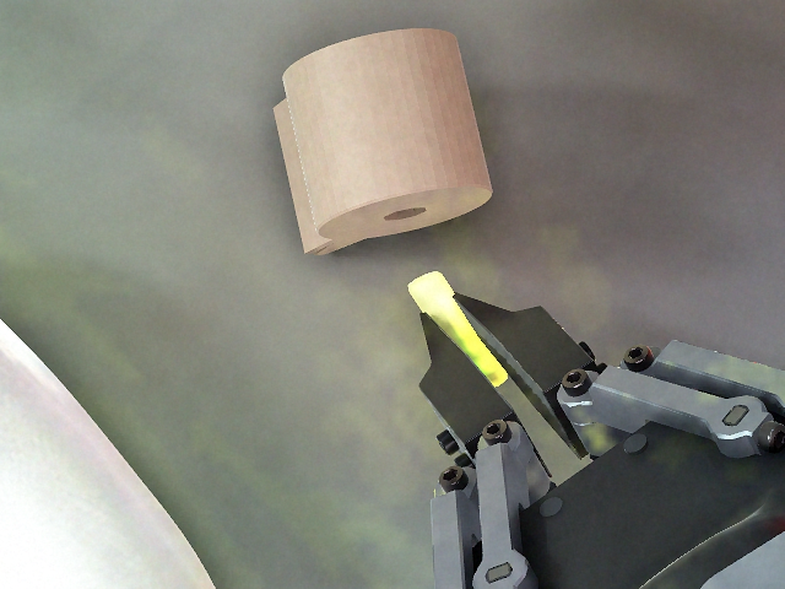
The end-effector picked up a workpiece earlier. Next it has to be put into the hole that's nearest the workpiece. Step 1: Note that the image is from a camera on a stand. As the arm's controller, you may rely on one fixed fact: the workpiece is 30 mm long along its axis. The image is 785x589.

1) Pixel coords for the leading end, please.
[420, 277]

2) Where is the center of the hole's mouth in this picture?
[404, 214]

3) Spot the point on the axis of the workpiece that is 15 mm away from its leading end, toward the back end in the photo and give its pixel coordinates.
[456, 332]

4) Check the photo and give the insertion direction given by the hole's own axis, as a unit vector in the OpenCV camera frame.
[-0.22, -0.96, 0.17]

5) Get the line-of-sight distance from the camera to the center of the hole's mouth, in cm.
51.3 cm

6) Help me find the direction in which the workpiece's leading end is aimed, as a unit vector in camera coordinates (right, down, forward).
[-0.55, -0.83, -0.07]

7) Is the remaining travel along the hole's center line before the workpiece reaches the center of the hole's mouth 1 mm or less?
No

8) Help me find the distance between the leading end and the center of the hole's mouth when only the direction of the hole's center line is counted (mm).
16.2

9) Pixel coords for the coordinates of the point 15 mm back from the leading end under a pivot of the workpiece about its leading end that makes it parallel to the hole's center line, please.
[434, 341]

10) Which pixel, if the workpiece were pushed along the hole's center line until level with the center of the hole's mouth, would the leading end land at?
[404, 208]

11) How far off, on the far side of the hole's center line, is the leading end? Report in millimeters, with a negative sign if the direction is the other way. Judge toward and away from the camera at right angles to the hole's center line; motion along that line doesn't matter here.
-6.3

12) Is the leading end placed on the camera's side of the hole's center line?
Yes

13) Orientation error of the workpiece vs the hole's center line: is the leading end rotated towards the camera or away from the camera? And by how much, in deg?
14° towards

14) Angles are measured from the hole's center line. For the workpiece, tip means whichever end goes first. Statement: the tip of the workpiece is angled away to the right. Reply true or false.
false

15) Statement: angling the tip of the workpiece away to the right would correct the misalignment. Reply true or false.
true
